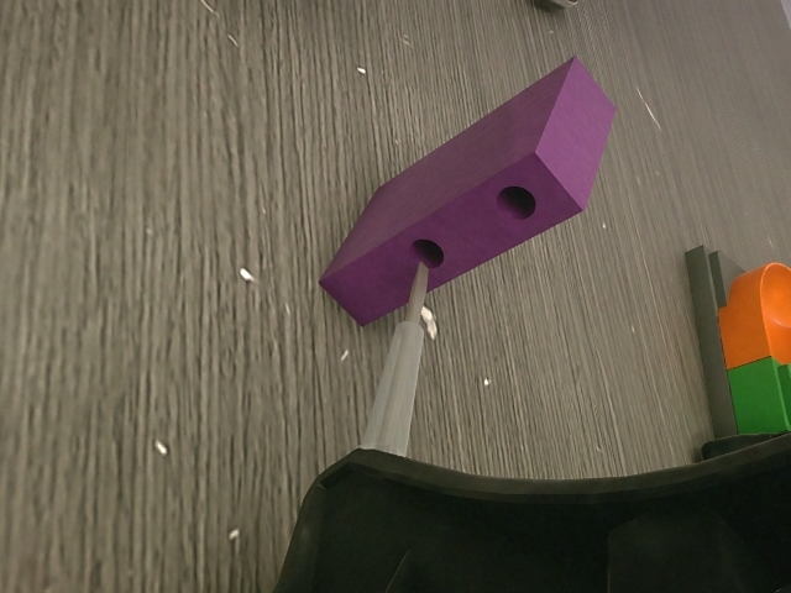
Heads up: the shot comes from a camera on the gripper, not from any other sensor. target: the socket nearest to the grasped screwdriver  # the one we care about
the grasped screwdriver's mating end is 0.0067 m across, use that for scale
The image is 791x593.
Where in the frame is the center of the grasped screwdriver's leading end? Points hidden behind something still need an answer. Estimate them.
[424, 265]
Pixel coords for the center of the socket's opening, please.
[426, 253]
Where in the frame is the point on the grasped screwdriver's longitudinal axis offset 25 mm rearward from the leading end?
[408, 336]
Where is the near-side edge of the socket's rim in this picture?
[432, 241]
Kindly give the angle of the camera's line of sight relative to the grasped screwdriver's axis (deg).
38
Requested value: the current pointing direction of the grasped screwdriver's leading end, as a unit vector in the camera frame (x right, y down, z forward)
[0.16, -0.63, 0.76]
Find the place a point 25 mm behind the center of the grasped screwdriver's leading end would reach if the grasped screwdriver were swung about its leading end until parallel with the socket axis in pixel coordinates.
[388, 336]
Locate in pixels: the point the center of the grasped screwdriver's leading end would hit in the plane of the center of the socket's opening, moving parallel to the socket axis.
[426, 260]
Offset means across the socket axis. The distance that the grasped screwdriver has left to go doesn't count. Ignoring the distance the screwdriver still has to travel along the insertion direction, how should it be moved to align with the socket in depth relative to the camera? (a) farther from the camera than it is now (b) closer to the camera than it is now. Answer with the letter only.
b
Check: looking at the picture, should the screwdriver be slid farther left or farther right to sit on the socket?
Farther left
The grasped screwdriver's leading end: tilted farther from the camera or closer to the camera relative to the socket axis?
farther
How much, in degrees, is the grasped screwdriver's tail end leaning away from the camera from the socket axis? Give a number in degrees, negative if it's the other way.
-5
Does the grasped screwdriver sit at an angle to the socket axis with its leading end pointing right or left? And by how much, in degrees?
9° left
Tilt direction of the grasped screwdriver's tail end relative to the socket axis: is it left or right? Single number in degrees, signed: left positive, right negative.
-9
